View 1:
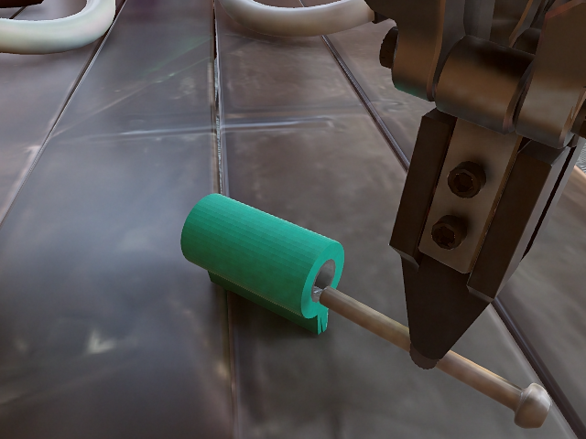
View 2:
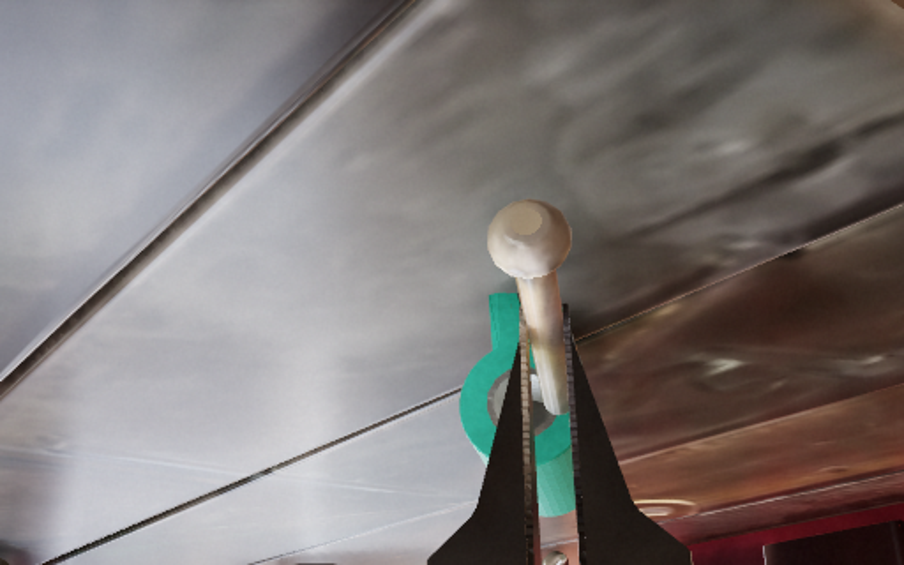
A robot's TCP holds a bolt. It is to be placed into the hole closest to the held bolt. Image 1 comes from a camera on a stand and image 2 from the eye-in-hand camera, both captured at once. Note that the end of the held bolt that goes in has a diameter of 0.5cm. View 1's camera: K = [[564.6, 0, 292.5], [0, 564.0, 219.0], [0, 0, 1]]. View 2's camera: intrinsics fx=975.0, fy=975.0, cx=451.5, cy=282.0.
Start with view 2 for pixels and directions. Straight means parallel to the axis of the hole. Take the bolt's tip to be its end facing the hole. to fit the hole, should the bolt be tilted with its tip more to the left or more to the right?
right
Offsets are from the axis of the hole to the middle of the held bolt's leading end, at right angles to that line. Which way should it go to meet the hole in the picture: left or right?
Left
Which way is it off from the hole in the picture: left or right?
Right
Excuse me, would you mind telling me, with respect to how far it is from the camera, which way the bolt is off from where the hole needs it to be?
Too near the camera
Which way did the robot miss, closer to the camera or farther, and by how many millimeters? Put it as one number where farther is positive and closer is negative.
-3.2 mm
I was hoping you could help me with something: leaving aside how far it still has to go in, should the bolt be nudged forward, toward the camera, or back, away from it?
back
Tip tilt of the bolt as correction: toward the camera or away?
As correction, the tip should be tilted 3° away from the camera.
